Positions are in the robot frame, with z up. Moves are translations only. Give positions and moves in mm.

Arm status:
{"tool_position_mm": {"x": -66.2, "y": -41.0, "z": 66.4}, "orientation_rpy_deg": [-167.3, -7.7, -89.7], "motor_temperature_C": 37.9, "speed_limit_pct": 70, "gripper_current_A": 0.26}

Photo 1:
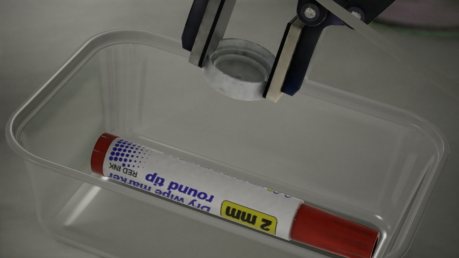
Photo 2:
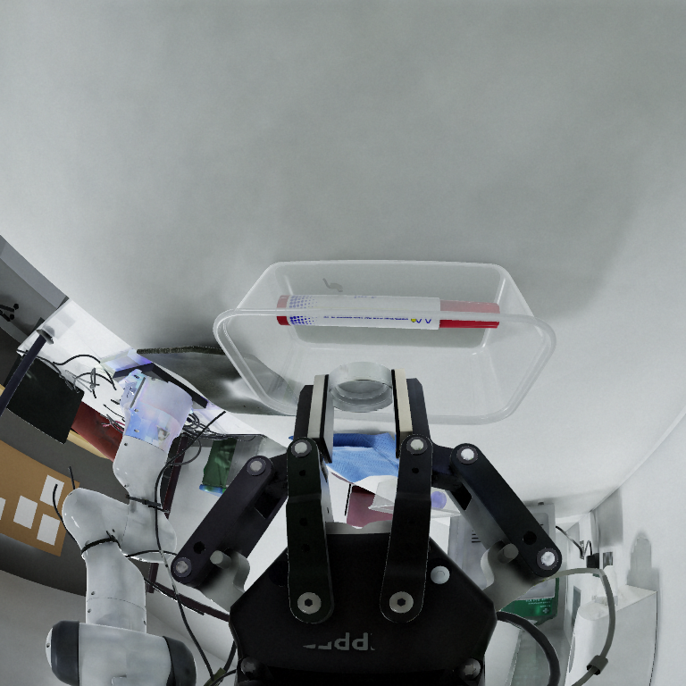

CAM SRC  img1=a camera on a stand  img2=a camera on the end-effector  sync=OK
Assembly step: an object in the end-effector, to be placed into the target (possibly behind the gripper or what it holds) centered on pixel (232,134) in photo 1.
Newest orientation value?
[-167.3, -7.7, -89.7]
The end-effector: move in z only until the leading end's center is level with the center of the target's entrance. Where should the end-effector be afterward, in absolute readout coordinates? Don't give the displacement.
{"x": -66.2, "y": -41.0, "z": 54.4}
